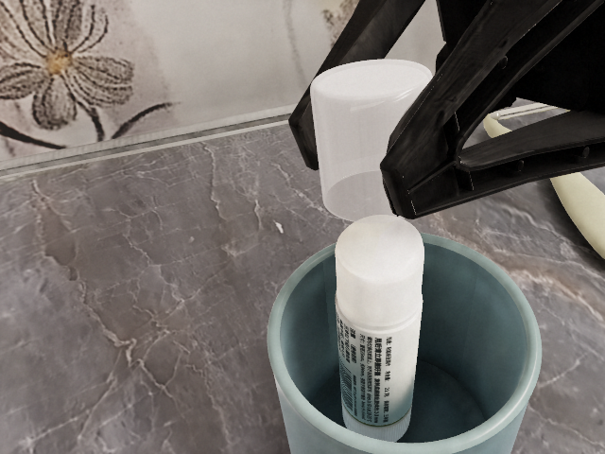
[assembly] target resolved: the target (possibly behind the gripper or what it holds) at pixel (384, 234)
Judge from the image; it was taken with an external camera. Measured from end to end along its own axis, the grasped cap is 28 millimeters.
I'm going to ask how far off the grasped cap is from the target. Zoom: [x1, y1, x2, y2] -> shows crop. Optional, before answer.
[270, 10, 560, 300]
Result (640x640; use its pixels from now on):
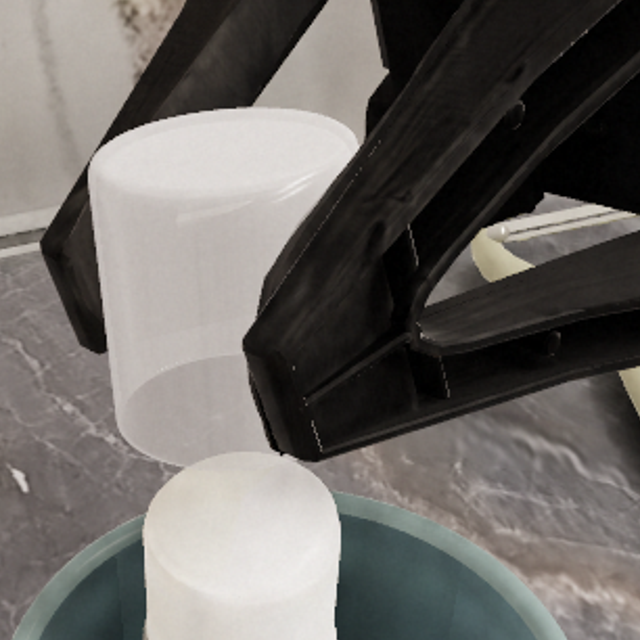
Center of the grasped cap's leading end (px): [237, 407]
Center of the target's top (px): [252, 495]
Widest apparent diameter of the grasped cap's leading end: 247 px
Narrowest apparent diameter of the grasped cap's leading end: 119 px
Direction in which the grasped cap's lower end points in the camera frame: [0.13, 0.84, 0.52]
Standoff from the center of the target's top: 17.7 mm
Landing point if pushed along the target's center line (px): [237, 523]
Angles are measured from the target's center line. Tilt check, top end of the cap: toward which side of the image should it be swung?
Right
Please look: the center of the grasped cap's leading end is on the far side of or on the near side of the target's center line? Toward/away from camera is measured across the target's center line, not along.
Near side
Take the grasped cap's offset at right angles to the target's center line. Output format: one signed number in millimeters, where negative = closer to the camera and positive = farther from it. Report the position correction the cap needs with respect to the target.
4.5
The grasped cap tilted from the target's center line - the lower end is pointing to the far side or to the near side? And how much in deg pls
Near side, 12°
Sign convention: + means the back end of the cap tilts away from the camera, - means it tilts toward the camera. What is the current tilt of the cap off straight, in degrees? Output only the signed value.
+12
